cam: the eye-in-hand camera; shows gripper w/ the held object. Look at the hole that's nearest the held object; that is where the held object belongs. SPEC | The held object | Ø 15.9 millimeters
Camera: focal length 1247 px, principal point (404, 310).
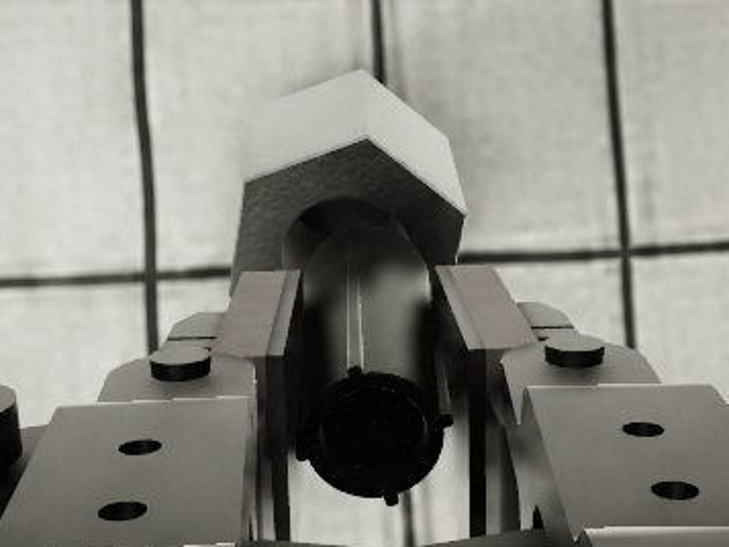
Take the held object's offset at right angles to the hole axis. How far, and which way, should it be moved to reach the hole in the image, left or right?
2.3 mm left
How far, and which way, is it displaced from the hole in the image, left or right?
2.3 mm right
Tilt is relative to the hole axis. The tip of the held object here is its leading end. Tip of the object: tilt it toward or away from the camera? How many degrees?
Toward, 4.7°
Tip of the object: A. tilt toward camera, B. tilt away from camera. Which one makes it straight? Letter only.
A
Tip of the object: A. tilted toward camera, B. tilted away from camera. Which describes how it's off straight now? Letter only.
B
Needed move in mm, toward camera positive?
2.4 mm
